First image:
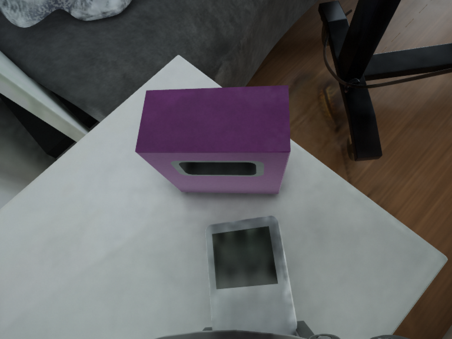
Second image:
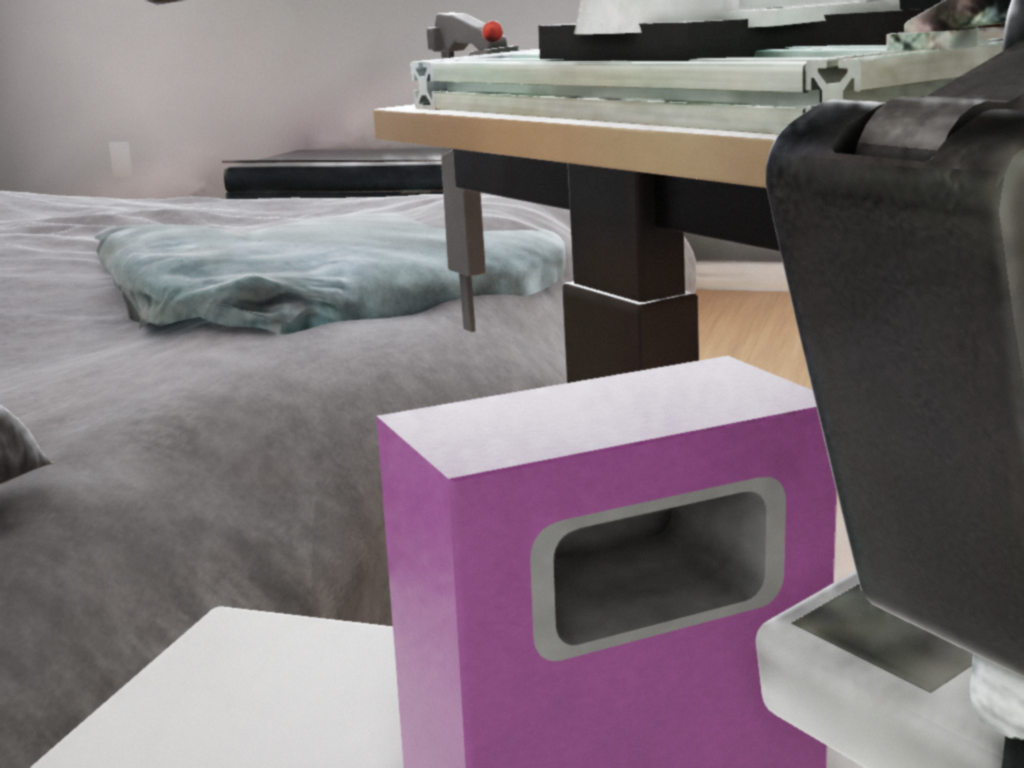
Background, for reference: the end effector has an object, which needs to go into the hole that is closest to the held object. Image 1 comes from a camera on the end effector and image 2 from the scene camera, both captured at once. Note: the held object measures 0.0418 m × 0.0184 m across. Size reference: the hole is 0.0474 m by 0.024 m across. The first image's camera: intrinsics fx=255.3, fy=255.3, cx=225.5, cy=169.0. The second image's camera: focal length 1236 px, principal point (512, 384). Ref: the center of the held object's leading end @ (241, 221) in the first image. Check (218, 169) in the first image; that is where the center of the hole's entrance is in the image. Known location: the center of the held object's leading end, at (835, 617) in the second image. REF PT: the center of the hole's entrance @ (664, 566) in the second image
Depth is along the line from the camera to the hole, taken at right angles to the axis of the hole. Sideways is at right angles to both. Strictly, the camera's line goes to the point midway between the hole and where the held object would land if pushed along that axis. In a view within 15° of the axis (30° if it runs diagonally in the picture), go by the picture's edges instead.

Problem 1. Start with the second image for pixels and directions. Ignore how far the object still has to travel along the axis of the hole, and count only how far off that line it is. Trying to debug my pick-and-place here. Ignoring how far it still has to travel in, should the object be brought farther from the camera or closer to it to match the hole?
Closer
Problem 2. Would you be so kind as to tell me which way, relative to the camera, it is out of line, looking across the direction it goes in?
Away from the camera
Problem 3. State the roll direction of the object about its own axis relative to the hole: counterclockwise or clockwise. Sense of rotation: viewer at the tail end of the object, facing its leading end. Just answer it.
counterclockwise
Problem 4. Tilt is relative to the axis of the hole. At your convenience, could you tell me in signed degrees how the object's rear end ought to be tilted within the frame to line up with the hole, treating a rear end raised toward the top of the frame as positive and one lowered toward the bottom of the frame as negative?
-7°
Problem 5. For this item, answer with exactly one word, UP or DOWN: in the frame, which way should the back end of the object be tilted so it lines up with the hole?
DOWN
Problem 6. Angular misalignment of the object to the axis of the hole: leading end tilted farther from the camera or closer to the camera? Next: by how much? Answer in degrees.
closer, 6°
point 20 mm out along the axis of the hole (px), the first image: (216, 200)
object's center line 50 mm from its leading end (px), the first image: (253, 319)
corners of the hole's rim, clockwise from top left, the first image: (176, 162), (255, 162), (256, 175), (187, 174)
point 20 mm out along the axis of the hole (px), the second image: (721, 608)
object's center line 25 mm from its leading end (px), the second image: (953, 673)
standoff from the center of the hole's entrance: 32.2 mm
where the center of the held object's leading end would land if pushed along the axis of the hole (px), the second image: (732, 550)
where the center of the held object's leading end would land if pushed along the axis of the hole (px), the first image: (243, 169)
